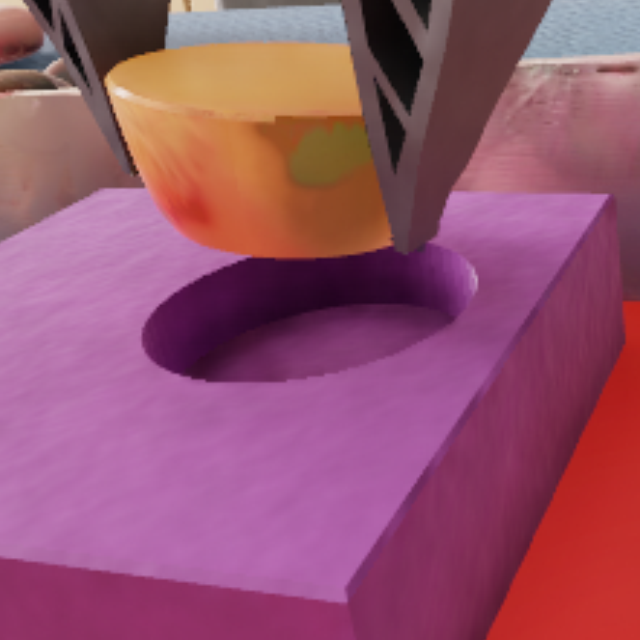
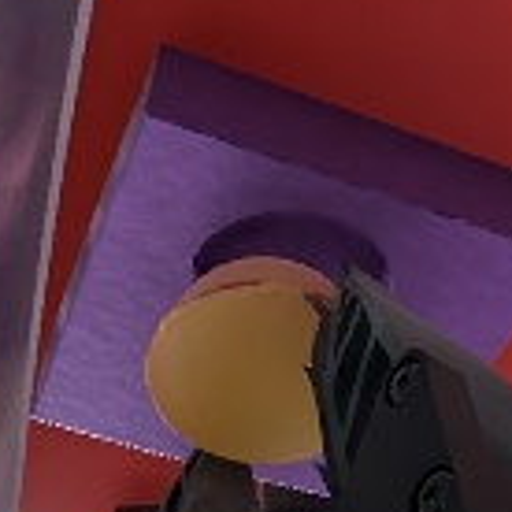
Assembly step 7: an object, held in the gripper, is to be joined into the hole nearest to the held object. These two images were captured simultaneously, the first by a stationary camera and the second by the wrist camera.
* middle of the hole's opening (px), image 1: x=313, y=300
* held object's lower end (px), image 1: x=302, y=213
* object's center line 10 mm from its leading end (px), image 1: x=299, y=131
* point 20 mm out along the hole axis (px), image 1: x=279, y=136
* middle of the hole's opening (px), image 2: x=289, y=290
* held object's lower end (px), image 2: x=265, y=325
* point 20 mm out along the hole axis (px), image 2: x=290, y=367
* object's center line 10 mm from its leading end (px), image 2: x=263, y=358
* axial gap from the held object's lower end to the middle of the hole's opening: 9.3 mm
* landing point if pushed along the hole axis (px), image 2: x=266, y=290
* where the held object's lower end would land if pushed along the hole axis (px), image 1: x=316, y=285
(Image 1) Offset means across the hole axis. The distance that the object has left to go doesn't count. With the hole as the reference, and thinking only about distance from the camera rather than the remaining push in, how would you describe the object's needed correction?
Closer to the camera
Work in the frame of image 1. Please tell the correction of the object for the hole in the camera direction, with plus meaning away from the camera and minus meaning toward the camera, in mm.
-4.3 mm
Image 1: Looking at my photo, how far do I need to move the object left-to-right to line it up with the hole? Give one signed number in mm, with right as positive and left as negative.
-0.7 mm
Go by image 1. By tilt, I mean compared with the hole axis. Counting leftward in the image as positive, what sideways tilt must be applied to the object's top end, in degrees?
9°
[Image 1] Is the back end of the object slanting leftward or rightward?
It slants rightward.
